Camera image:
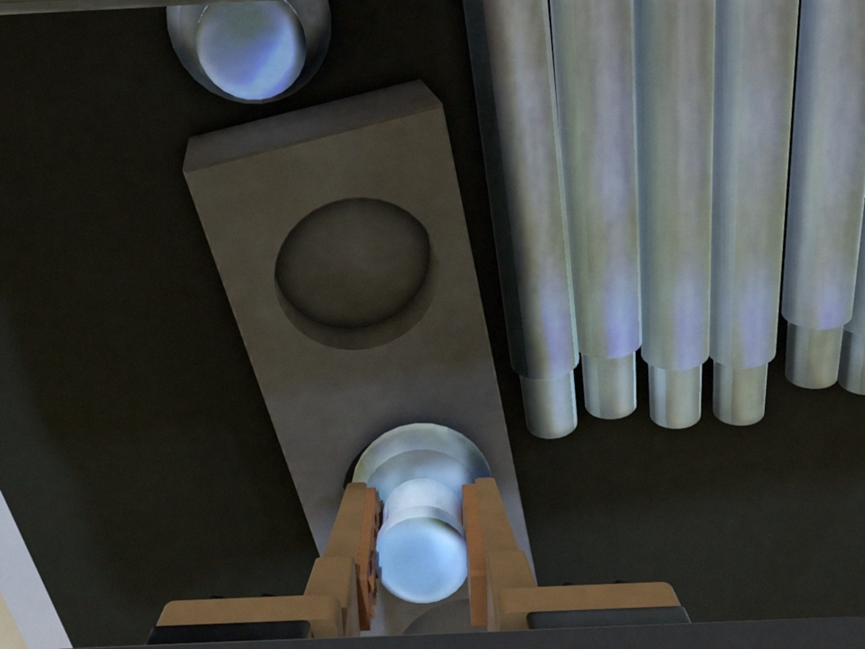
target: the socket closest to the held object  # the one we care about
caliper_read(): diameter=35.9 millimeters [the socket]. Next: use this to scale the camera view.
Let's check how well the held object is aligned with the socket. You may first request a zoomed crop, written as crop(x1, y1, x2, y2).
crop(260, 290, 580, 610)
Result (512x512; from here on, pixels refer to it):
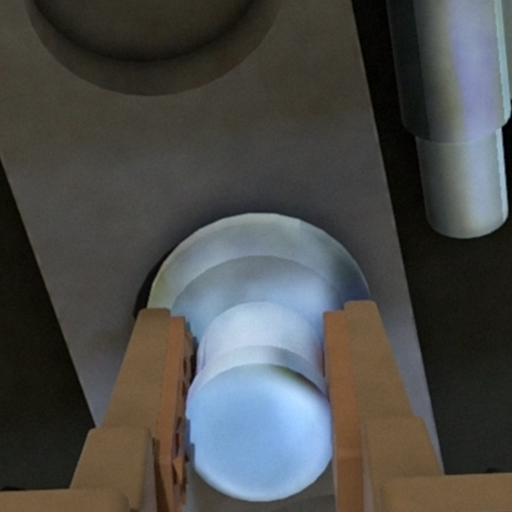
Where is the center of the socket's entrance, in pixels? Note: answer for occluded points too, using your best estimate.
(248, 314)
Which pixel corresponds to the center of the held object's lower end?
(260, 319)
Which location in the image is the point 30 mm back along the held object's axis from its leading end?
(259, 421)
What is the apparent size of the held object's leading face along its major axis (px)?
226 px
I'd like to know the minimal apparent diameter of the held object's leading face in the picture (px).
207 px
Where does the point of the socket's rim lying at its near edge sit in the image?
(220, 221)
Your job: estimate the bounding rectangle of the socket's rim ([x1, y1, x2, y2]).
[132, 216, 361, 406]
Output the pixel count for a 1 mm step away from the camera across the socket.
5.1
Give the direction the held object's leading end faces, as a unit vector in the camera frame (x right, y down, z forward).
[-0.01, -0.25, 0.97]
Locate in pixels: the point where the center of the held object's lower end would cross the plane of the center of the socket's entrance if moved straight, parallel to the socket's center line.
(251, 288)
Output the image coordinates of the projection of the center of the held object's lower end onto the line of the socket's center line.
(257, 345)
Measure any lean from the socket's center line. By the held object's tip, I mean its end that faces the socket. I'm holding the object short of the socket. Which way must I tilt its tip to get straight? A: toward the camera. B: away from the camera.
A
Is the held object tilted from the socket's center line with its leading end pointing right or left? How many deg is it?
right, 7°
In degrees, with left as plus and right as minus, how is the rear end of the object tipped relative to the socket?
+7°
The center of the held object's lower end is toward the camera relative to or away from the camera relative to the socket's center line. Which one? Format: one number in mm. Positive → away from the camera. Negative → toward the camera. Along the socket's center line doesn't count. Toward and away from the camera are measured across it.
-4.6
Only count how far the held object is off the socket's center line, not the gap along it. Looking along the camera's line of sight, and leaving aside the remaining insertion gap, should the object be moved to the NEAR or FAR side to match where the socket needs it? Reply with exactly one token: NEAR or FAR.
FAR
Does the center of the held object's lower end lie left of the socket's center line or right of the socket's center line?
right
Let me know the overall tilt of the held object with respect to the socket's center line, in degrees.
16°
